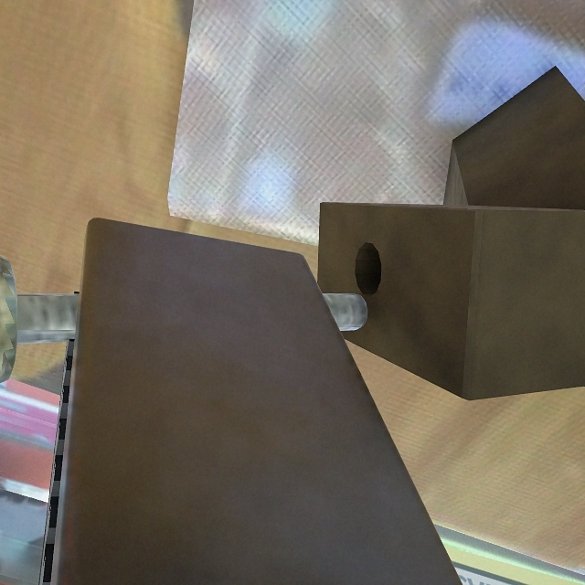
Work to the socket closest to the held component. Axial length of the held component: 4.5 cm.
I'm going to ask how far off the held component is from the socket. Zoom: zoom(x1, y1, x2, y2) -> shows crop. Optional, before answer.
zoom(220, 160, 450, 390)
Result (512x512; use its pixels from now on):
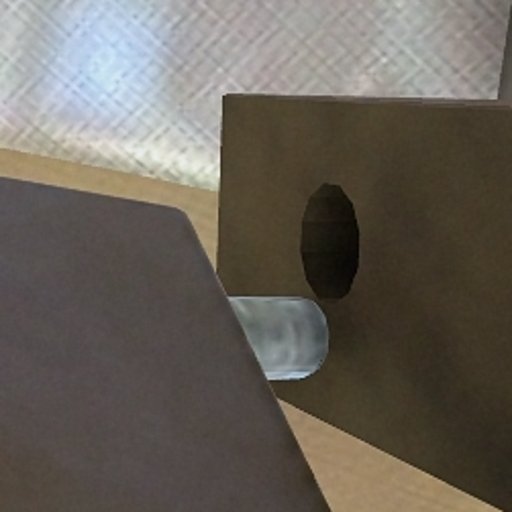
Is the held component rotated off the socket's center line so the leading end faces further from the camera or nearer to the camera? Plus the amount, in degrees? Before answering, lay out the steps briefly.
Leading end at x=307, y=337
10 mm back along its center line: x=162, y=339
If it were straight, that would be at x=149, y=345
The difference has a component of 11.4 px nearer to the camera
At about 6.71 px/mm, that's 11.4 / 6.71 = 1.7 mm
Its tail end leans asin(1.7 / 10) = 10° that way, so its leading end points further from the camera
Final answer: further, 10°
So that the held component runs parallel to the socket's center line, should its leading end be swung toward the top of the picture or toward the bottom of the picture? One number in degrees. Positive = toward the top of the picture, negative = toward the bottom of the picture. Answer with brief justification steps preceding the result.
Leading end at x=307, y=337
10 mm back along its center line: x=162, y=339
If it were straight, that would be at x=149, y=345
The difference has a component of 6.3 px toward the top of the picture
At about 18.04 px/mm, that's 6.3 / 18.04 = 0.3 mm
Its tail end leans asin(0.3 / 10) = 2° that way, so its leading end points toward the bottom of the picture
Final answer: 2
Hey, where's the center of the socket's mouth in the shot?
x=328, y=243
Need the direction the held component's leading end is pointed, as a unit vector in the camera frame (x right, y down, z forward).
[0.85, 0.00, 0.53]
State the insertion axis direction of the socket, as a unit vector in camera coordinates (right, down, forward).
[0.93, -0.04, 0.37]
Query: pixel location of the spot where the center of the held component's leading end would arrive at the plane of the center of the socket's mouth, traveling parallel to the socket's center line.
x=335, y=335
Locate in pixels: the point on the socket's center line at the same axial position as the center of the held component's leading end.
x=301, y=244
